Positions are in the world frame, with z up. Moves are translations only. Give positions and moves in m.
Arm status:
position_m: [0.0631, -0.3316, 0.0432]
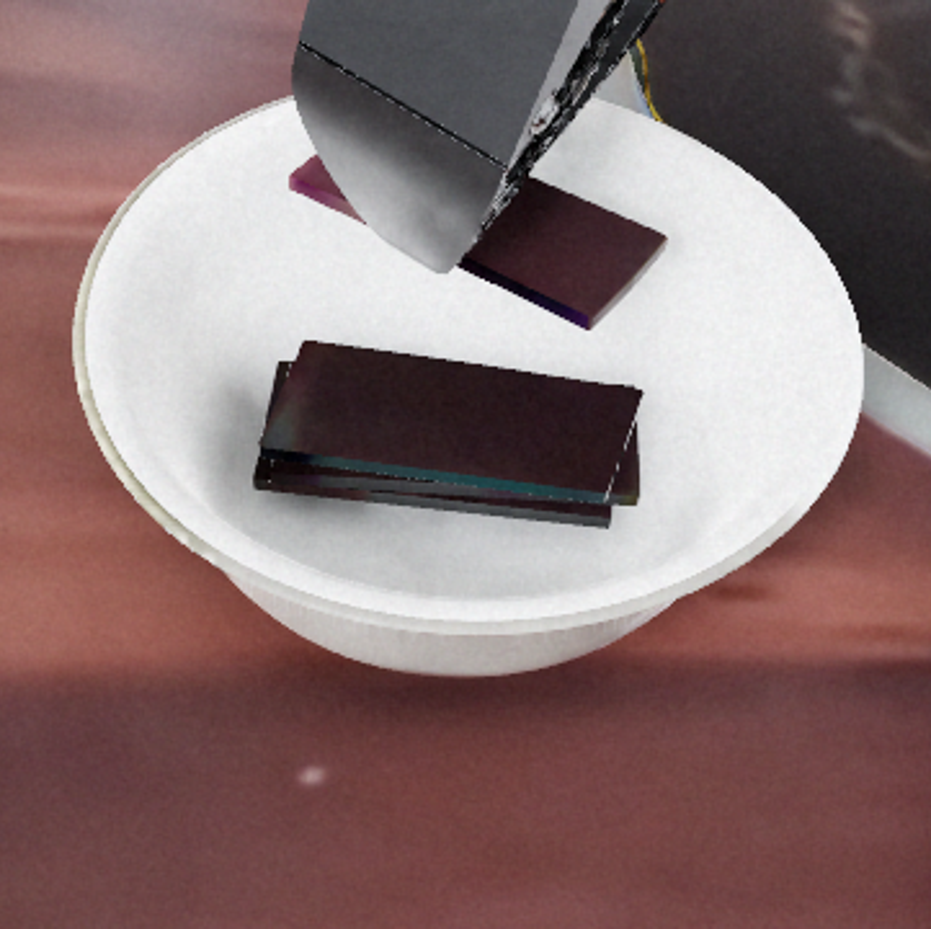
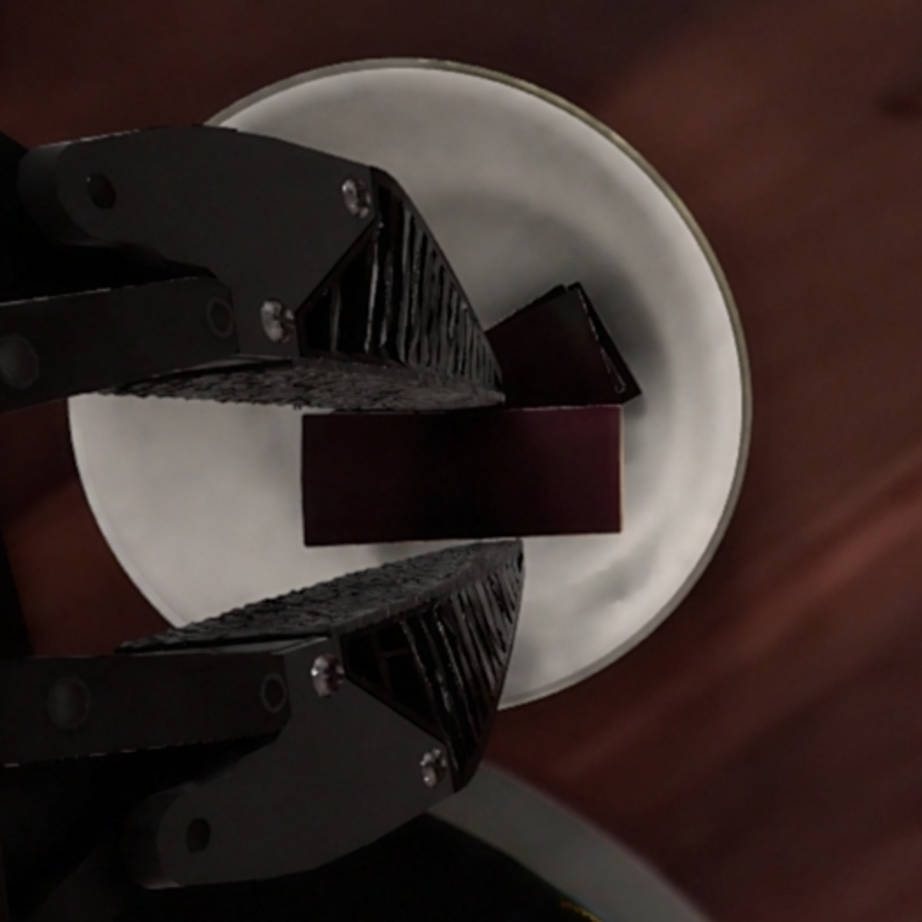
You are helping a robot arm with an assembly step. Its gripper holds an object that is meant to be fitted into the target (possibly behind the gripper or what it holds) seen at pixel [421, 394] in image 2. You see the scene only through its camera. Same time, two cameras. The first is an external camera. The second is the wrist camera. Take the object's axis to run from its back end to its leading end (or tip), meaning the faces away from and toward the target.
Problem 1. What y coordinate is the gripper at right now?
-0.3316 m
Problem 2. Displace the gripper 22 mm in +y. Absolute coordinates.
[0.0631, -0.3096, 0.0432]
